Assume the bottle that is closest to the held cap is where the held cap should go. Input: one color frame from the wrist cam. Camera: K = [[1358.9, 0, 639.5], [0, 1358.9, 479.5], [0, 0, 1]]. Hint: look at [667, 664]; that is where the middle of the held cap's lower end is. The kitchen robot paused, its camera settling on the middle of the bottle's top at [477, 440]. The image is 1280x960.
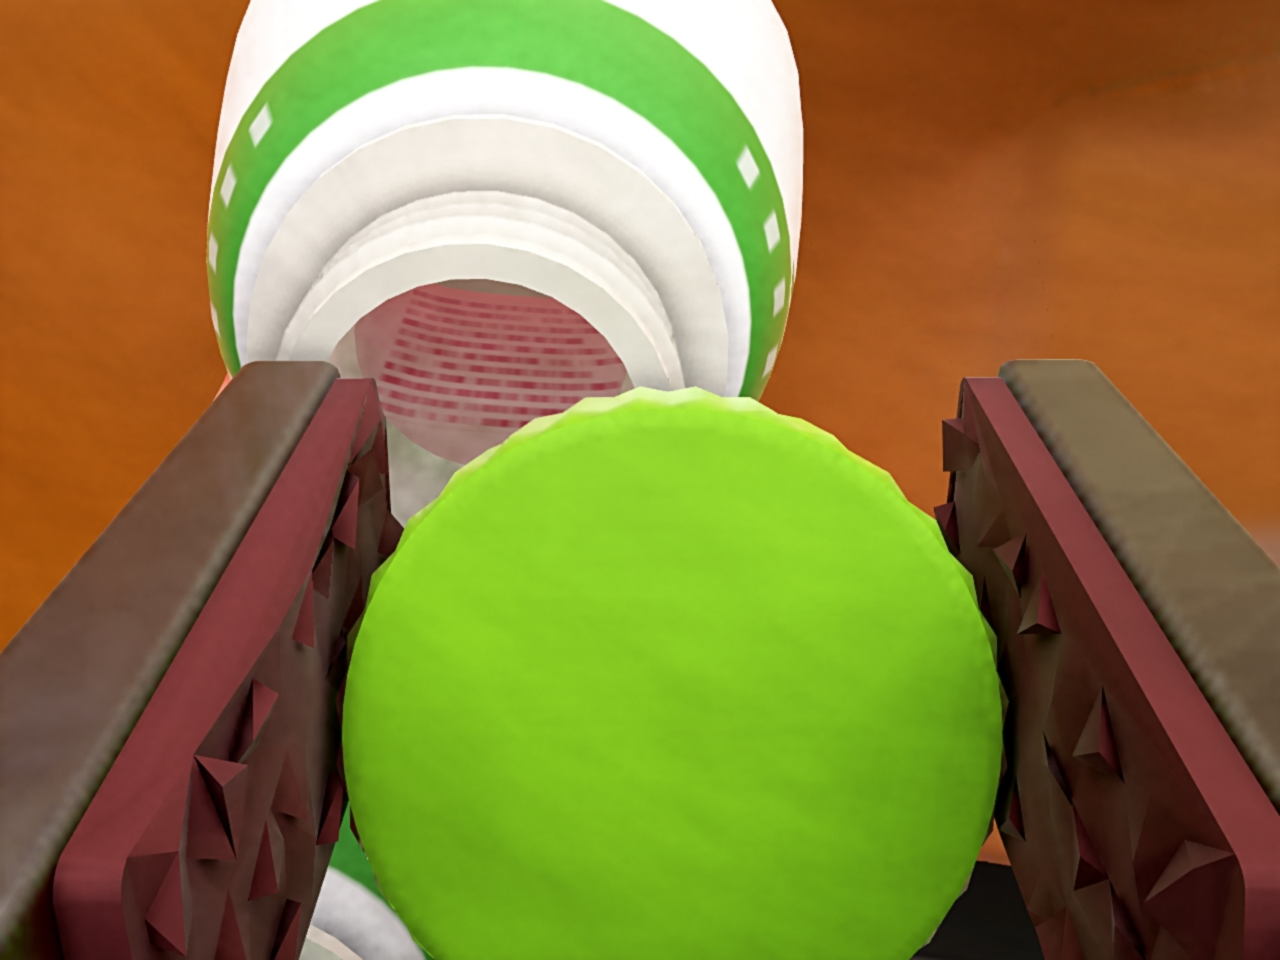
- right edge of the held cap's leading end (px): [946, 667]

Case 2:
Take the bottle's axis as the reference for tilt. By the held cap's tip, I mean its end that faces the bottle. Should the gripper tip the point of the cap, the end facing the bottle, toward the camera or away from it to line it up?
Toward the camera
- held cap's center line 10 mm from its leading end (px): [669, 707]
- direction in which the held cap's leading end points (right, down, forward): [0.01, -0.07, 1.00]

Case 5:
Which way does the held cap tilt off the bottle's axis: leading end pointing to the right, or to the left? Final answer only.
right

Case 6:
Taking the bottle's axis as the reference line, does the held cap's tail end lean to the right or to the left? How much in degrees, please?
left, 3.5°

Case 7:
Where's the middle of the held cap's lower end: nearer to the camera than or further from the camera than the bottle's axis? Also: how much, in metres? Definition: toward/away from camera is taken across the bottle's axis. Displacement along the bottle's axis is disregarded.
further, 0.0086 m

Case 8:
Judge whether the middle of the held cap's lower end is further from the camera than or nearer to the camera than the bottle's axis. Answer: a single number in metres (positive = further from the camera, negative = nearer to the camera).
0.0086
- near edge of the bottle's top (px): [472, 241]

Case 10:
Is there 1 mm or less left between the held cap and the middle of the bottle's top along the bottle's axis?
no
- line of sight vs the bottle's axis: 22.7°
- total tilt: 20.2°
